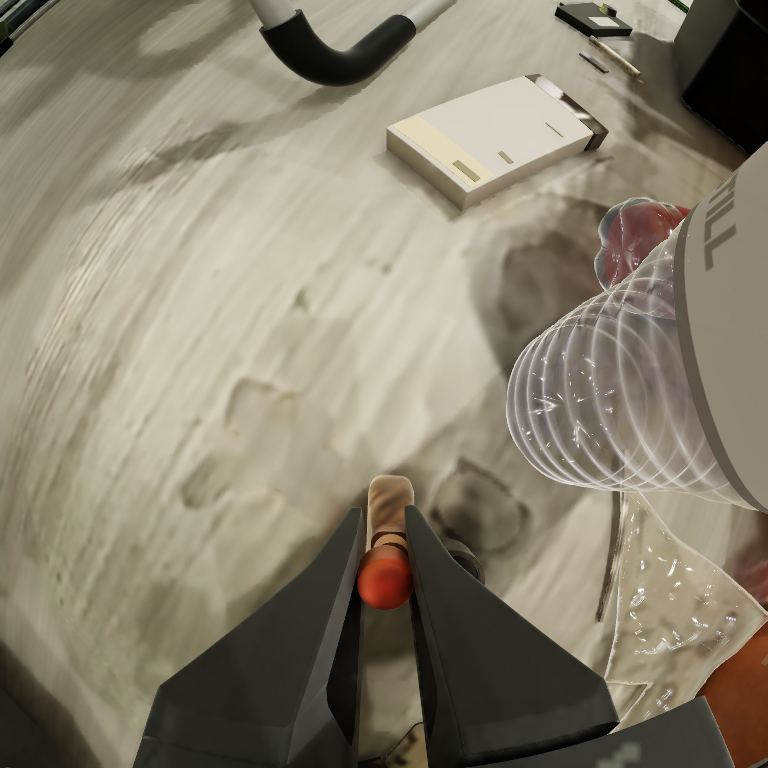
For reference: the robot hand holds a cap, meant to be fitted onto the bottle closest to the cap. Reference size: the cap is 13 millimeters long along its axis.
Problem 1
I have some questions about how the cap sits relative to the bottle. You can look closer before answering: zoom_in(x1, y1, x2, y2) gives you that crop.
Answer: zoom_in(330, 510, 430, 610)
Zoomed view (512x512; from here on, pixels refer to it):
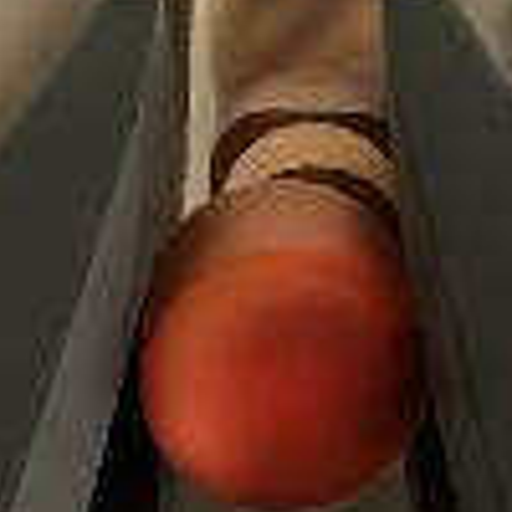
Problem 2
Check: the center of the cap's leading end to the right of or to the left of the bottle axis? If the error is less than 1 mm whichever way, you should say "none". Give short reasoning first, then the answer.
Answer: Leading end at [282, 299], bottle at [313, 258]
Gap along the axis ≈ 0.4 mm
Pushed straight on, it lands at [282, 297]
Its miss has a component of 32.3 px to the left
Scale that way ≈ 21.31 px/mm
Offset = 32.3 / 21.31 = 1.5 mm
So: Left
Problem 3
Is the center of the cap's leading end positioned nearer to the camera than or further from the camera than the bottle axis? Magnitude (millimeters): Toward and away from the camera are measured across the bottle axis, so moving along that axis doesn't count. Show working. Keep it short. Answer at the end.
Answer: Leading end at [282, 299], bottle at [313, 258]
Gap along the axis ≈ 0.4 mm
Pushed straight on, it lands at [282, 297]
Its miss has a component of 38.0 px further from the camera
Scale that way ≈ 19.68 px/mm
Offset = 38.0 / 19.68 = 1.9 mm
So: Further, 1.9 mm
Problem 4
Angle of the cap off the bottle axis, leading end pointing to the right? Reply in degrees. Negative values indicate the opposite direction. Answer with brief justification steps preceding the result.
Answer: Leading end at [282, 299]
10 mm back along its center line: [283, 367]
If it were straight, that would be at [280, 368]
The difference has a component of 2.8 px to the right
At about 23.78 px/mm, that's 2.8 / 23.78 = 0.1 mm
Its tail end leans asin(0.1 / 10) = 1° that way, so its leading end points to the left
So: -1
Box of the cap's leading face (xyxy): [147, 173, 416, 421]
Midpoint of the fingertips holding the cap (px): [277, 63]
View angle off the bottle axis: 16°
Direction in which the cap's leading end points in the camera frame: [0.00, 0.16, 0.99]
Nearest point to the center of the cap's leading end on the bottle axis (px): [314, 261]
